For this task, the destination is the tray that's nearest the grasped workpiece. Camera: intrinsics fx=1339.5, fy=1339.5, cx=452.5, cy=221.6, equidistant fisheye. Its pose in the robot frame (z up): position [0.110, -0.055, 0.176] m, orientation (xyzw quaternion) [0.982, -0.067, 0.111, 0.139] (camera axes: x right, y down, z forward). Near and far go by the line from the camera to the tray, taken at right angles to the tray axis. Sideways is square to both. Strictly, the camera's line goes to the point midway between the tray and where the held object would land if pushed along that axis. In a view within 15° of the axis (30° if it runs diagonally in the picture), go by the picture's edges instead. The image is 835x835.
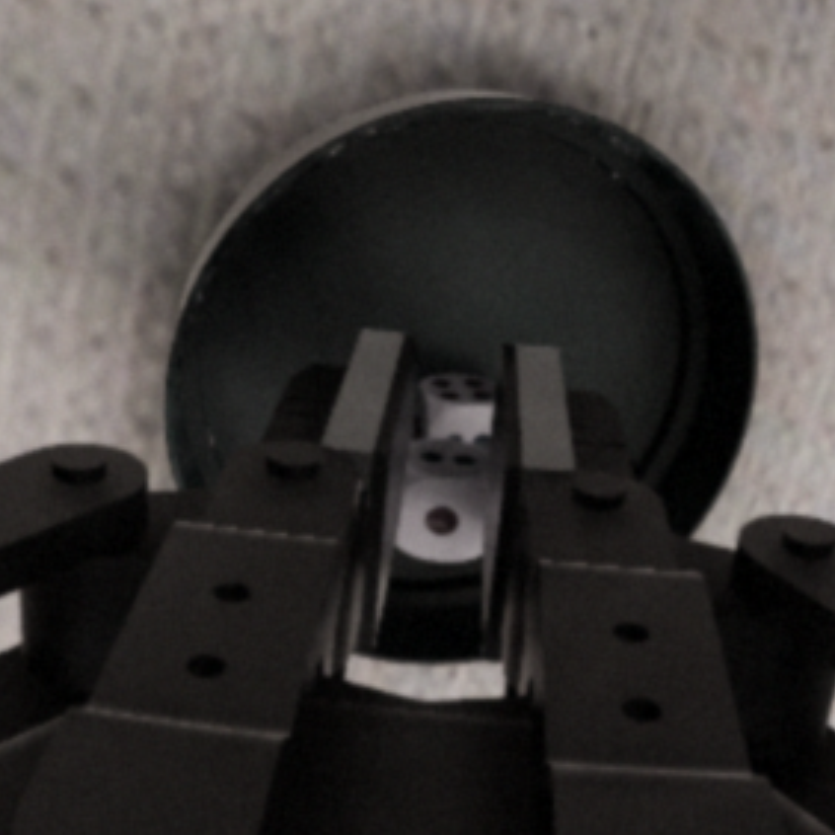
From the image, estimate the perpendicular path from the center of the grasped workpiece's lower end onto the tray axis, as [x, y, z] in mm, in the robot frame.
[6.4, 6.5, 0.0]

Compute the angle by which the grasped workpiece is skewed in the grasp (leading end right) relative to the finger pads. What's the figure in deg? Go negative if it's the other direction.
0

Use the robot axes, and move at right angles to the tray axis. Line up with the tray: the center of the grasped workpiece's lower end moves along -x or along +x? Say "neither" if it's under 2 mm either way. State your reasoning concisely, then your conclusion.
Move right ≈ 8.3 mm, along [0.93, 0.37, 0.00]
Move to the far side ≈ -3.7 mm, along [0.37, -0.93, 0.00]
x: 8.3 × 0.93 + -3.7 × 0.37 = 6.4 mm
Answer: +x

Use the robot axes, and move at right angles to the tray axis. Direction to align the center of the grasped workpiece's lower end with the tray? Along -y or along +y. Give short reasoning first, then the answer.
Move right ≈ 8.3 mm, along [0.93, 0.37, 0.00]
Move to the far side ≈ -3.7 mm, along [0.37, -0.93, 0.00]
y: 8.3 × 0.37 + -3.7 × -0.93 = 6.5 mm
Answer: +y

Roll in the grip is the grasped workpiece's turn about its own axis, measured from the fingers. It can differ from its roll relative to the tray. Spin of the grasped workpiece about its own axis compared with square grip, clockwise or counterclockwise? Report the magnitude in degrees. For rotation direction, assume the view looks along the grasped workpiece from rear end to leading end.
0 deg

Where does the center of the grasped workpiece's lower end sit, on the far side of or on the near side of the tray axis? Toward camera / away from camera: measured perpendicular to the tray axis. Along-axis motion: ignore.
Far side

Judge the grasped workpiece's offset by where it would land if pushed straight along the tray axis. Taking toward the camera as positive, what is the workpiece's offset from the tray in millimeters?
-3.7 mm

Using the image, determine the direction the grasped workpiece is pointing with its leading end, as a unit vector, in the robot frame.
[0.28, -0.02, -0.96]

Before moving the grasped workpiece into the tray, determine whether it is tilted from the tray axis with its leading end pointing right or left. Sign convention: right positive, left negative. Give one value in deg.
15

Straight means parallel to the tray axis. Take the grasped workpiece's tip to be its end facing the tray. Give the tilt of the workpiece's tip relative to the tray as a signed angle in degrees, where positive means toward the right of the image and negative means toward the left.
+15°

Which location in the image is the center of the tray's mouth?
[478, 406]

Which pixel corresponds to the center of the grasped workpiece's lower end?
[446, 478]

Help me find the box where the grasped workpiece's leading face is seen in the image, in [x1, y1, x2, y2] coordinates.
[398, 433, 495, 521]

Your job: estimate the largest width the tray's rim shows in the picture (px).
594 px

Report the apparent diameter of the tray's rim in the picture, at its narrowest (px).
529 px

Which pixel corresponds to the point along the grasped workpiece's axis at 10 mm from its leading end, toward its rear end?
[442, 515]

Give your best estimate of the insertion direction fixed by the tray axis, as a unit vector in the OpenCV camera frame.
[-0.24, -0.26, 0.94]

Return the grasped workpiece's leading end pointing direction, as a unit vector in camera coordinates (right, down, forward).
[0.04, -0.28, 0.96]

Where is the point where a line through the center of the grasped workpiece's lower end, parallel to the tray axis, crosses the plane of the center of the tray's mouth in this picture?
[436, 459]

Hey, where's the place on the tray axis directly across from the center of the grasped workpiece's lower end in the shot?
[489, 423]
